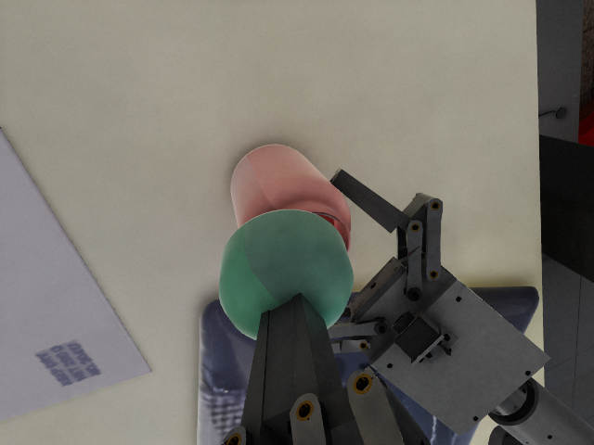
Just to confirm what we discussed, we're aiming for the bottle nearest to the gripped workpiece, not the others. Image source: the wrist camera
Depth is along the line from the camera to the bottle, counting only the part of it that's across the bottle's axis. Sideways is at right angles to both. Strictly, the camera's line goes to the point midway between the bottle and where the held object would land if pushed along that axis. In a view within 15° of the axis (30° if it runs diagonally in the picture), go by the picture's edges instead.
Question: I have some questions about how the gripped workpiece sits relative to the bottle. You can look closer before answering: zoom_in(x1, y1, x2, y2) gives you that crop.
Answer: zoom_in(150, 130, 380, 360)
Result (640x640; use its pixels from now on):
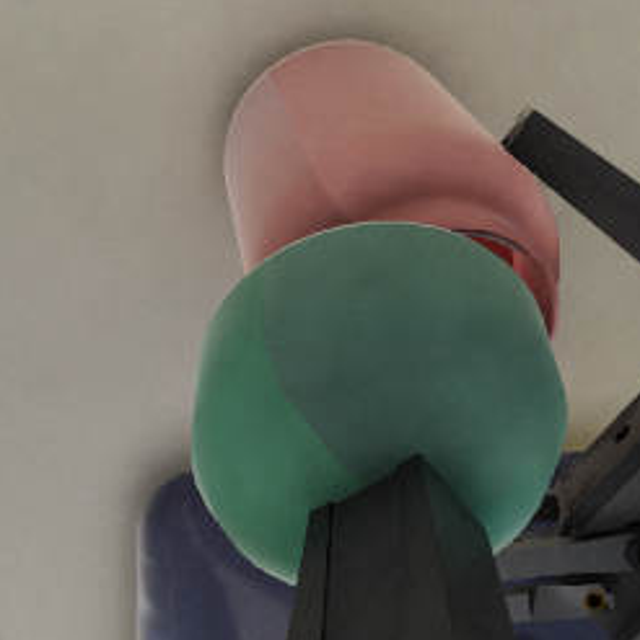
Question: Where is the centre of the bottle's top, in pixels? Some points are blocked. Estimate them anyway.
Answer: x=441, y=337
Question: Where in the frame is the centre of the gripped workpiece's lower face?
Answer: x=372, y=365
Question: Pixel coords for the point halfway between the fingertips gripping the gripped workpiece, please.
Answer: x=400, y=531
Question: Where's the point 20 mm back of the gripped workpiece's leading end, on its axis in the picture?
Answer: x=380, y=429
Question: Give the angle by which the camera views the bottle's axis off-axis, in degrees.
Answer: 35°
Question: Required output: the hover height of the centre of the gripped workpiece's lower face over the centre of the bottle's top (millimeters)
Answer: 6 mm
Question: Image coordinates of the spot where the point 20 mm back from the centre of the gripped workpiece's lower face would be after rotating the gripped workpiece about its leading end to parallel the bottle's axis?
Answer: x=394, y=420
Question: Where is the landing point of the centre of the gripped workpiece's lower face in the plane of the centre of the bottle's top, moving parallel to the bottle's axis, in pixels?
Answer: x=366, y=350
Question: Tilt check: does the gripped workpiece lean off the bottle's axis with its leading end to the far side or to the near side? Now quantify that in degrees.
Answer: Near side, 2°
